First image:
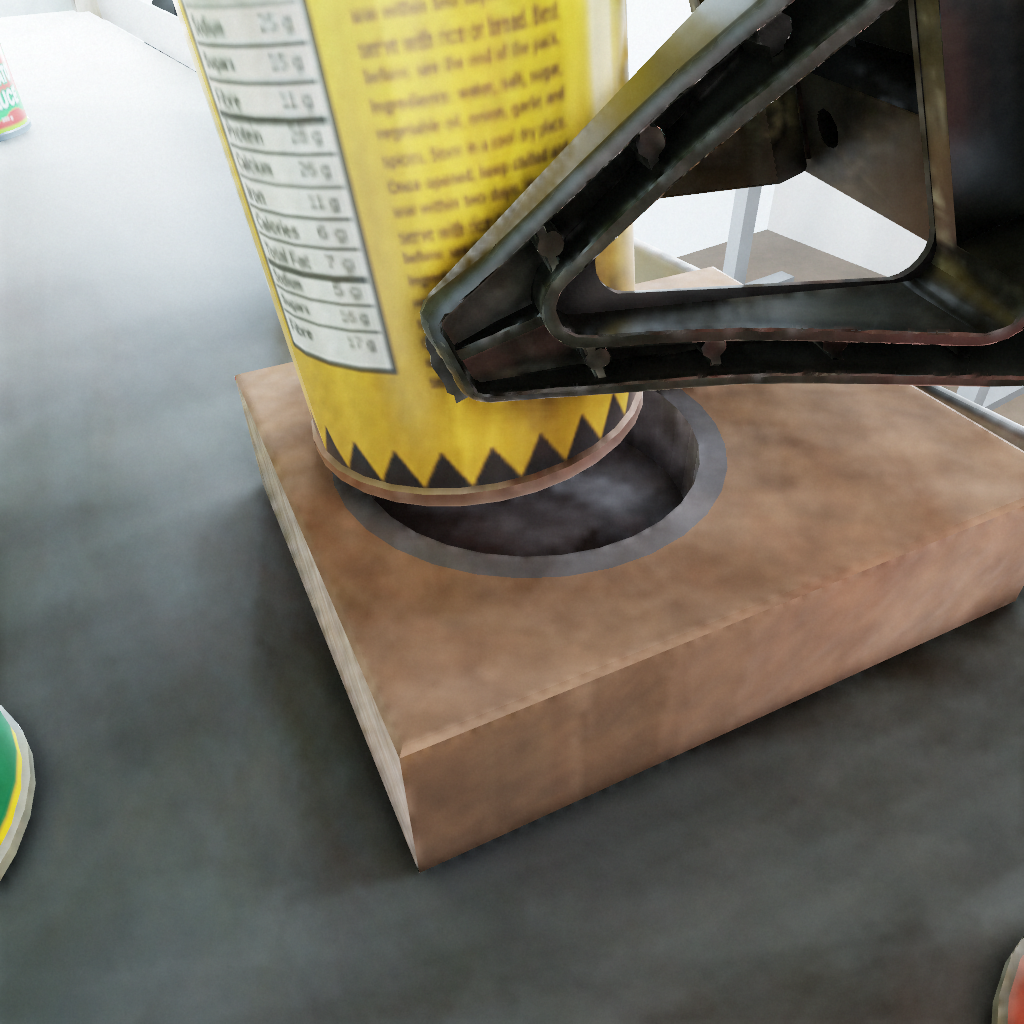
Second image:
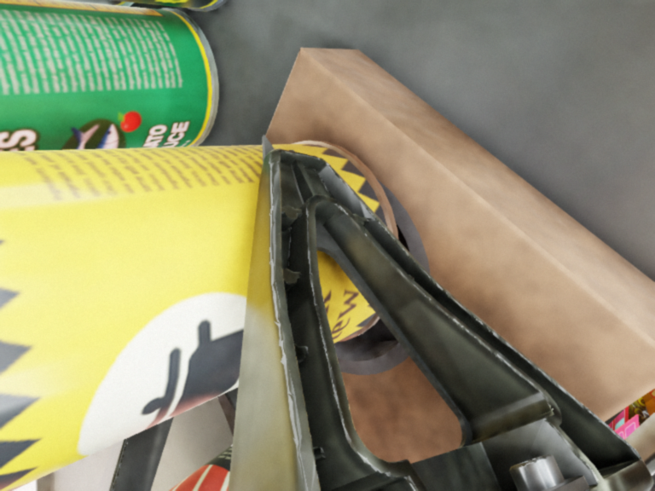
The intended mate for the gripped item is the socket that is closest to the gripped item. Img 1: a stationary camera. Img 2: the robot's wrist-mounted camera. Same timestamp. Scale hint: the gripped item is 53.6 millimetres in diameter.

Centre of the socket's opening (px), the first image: (528,442)
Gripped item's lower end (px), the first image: (477,403)
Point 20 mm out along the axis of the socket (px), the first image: (528,330)
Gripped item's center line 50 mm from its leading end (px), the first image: (417,66)
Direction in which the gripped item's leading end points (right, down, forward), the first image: [0.12, 0.76, 0.63]
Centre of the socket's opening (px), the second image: (329,270)
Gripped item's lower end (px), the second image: (317,242)
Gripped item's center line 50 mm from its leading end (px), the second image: (144,282)
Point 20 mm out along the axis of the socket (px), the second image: (280,294)
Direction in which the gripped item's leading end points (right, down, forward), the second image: [0.67, -0.16, 0.72]
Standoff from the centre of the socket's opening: 4.5 mm
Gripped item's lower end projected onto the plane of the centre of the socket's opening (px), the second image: (328,238)
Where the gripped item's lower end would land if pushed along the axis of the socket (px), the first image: (479,426)
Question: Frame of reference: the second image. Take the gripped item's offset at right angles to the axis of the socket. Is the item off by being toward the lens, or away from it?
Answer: Toward the lens, 4.4 mm.
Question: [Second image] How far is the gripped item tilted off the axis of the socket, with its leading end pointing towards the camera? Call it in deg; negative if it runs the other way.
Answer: 0
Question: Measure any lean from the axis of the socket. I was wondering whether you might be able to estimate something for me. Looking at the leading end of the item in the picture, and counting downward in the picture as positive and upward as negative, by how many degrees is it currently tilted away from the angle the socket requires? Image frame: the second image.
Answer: +6°
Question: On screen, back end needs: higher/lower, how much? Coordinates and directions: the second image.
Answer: Lower, 6°
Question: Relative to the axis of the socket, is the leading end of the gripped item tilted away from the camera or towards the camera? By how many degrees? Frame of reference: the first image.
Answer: 0°
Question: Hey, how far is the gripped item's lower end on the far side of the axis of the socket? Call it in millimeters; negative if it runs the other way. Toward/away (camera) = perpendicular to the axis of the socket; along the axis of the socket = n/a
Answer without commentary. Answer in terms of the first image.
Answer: 4.8
